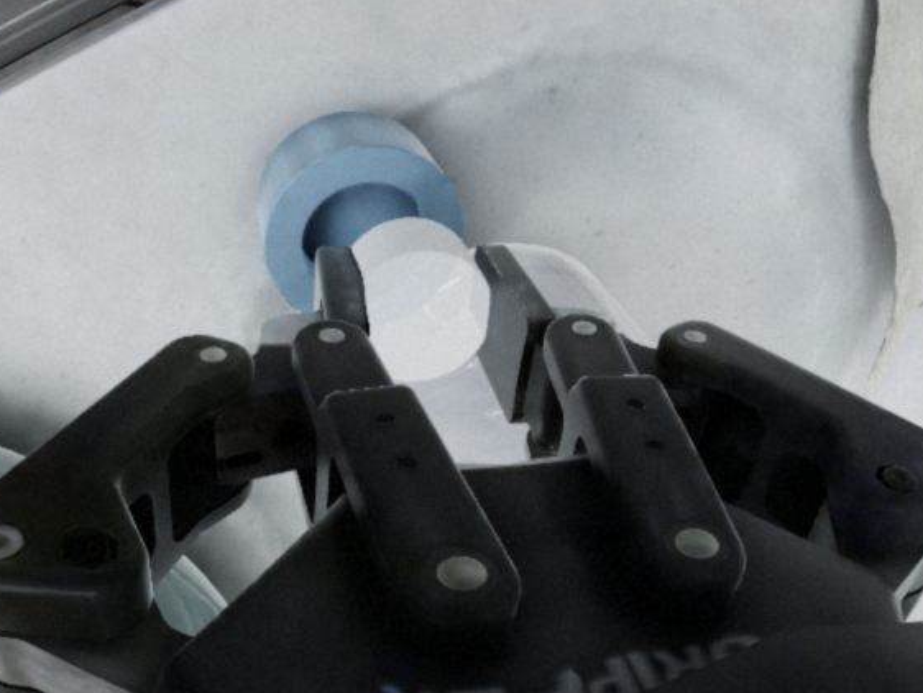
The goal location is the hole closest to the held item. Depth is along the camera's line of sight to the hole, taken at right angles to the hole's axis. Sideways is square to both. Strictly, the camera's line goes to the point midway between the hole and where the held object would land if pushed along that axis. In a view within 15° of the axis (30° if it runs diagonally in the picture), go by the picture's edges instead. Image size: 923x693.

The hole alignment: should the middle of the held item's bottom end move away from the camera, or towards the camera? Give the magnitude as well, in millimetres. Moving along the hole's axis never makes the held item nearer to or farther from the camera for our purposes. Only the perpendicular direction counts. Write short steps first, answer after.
Leading end at [406, 281], hole at [366, 242]
Gap along the axis ≈ 18.9 mm
Pushed straight in, it lands at [388, 243]
Its miss has a component of 9.7 px away from the camera
Scale that way ≈ 3.71 px/mm
Offset = 9.7 / 3.71 = 2.6 mm
Final answer: Towards, 2.6 mm

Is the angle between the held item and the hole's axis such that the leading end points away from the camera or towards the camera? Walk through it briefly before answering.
Leading end at [406, 281]
10 mm back along its center line: [414, 302]
If it were straight, that would be at [417, 305]
The difference has a component of 3.8 px towards the camera
At about 4.03 px/mm, that's 3.8 / 4.03 = 0.9 mm
Its tail end leans asin(0.9 / 10) = 5° that way, so its leading end points away from the camera
Final answer: Away
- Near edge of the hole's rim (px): [342, 188]
